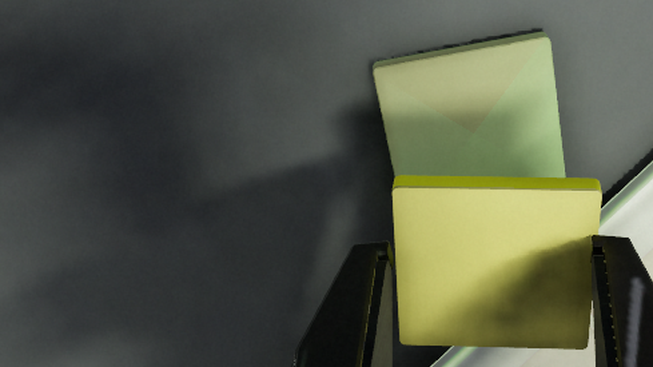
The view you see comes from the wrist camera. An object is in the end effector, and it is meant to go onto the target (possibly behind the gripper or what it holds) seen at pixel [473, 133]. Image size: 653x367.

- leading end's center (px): [494, 258]
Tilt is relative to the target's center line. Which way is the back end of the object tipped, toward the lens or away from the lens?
Away from the lens
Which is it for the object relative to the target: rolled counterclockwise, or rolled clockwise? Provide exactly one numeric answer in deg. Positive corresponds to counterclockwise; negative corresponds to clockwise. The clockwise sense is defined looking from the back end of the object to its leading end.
-8.3
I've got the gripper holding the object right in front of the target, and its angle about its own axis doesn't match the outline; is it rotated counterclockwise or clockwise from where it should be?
It's rotated 8.3° clockwise from where it should be.
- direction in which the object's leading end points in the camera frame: [0.06, -0.50, 0.87]
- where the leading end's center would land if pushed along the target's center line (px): [476, 186]
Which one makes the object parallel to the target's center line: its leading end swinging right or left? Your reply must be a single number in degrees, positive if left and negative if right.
8.4
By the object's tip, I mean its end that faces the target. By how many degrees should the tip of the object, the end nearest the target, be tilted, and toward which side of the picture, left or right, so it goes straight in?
8.4° to the left
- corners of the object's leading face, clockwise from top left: [393, 174], [600, 177], [586, 335], [401, 330]
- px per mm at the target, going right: 6.5
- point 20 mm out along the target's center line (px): [491, 196]
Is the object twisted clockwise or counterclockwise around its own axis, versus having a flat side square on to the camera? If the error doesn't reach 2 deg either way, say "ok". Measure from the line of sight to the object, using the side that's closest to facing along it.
ok
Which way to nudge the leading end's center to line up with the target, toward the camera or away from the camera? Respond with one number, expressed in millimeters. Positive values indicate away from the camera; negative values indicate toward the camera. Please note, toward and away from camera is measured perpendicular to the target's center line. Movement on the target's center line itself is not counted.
-9
